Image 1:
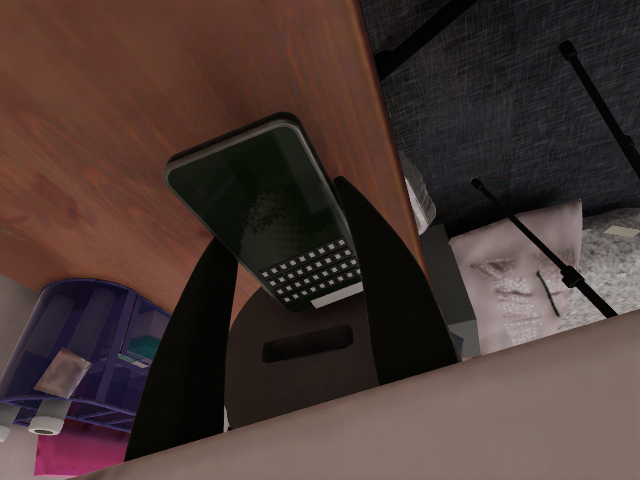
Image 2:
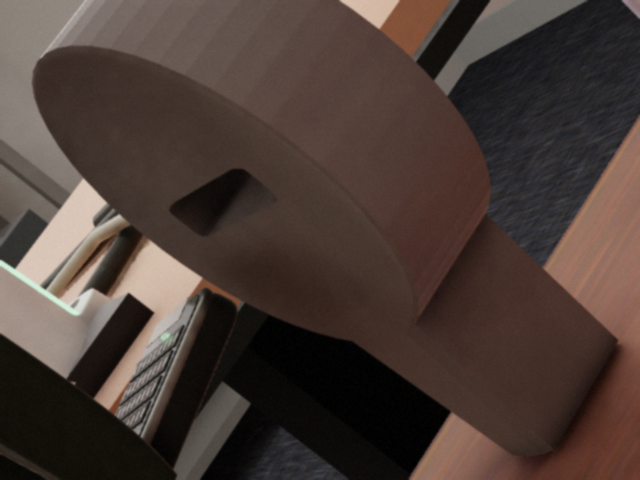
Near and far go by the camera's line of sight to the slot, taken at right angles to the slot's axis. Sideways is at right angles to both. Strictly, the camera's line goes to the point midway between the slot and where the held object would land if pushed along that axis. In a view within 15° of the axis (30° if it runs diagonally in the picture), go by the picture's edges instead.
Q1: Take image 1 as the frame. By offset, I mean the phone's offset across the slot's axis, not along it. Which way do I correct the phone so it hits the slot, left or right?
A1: left
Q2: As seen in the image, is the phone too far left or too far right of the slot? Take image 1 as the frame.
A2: Too far right
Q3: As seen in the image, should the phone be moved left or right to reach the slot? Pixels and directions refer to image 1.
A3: Left
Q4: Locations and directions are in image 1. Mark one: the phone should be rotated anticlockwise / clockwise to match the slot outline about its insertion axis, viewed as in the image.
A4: clockwise
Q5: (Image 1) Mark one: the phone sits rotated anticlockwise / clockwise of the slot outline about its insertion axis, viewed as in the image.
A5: anticlockwise
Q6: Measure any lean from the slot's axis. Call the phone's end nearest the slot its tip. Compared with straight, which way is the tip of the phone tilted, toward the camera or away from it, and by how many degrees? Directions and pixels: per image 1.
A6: Toward the camera, 11.5°
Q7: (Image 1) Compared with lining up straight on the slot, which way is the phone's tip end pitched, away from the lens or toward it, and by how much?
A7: Toward the lens, 11.5°
